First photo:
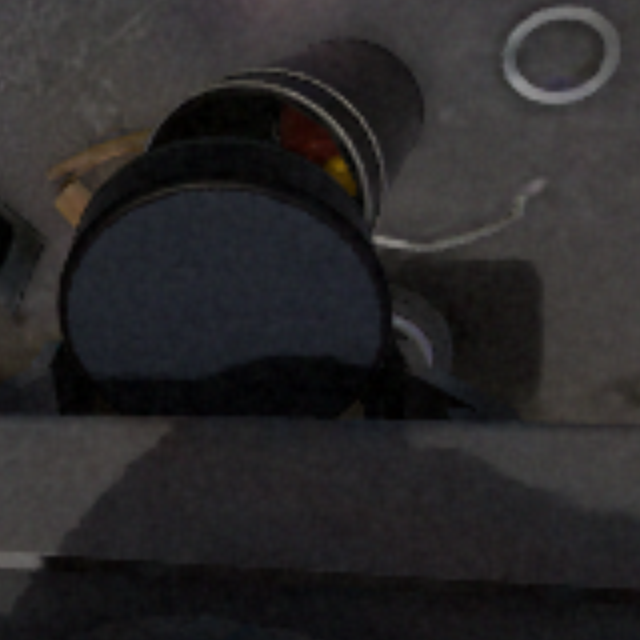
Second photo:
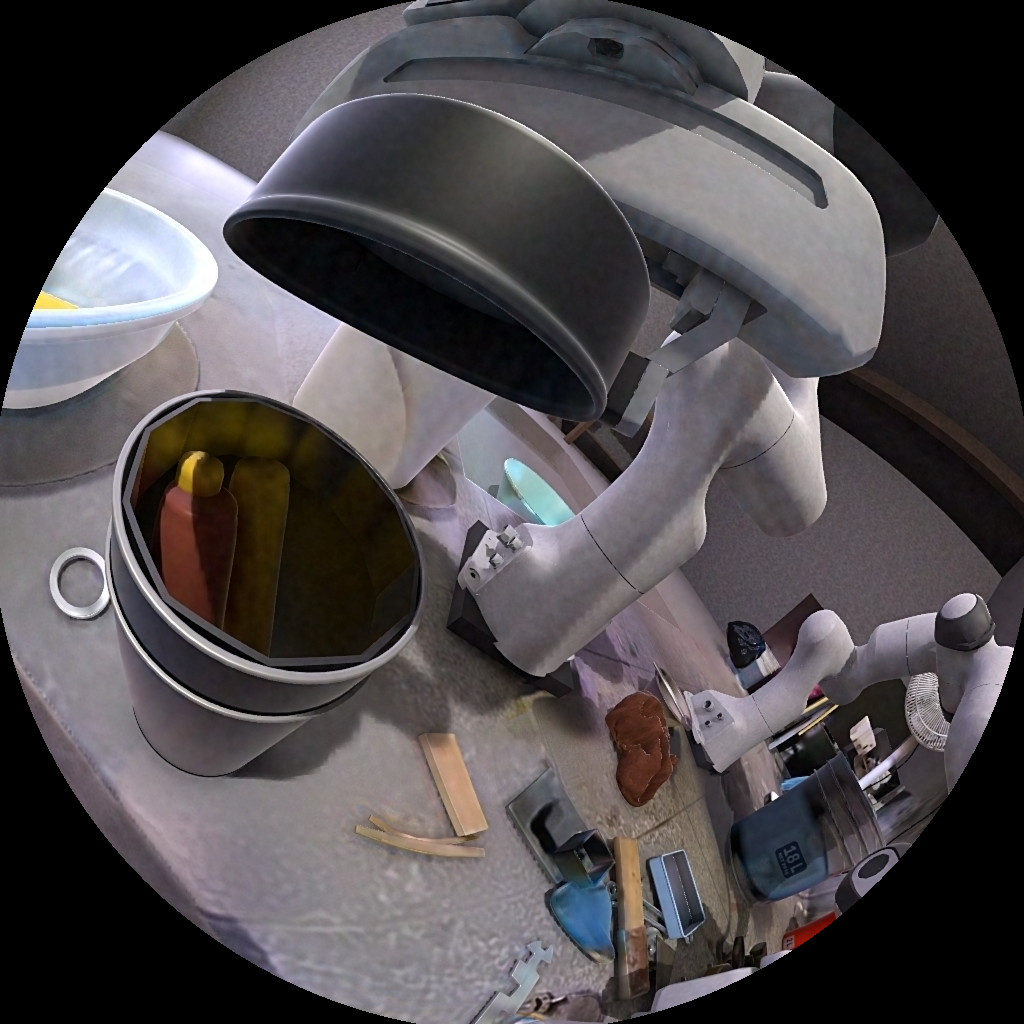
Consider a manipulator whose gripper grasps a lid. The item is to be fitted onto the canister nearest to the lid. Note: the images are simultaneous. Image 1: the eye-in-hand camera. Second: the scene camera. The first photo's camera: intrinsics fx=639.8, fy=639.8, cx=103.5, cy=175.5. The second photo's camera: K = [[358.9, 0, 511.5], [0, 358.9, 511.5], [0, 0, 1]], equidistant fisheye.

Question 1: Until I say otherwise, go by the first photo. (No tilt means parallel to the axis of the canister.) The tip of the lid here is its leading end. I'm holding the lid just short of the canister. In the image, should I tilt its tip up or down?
Down
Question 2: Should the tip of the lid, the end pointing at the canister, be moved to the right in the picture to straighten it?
Yes
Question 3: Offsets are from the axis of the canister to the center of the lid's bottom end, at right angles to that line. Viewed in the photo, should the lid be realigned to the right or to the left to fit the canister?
Left
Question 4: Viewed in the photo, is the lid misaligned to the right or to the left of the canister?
Right
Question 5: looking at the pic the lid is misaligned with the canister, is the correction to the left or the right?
to the left
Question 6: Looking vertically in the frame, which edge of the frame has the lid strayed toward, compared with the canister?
The bottom edge
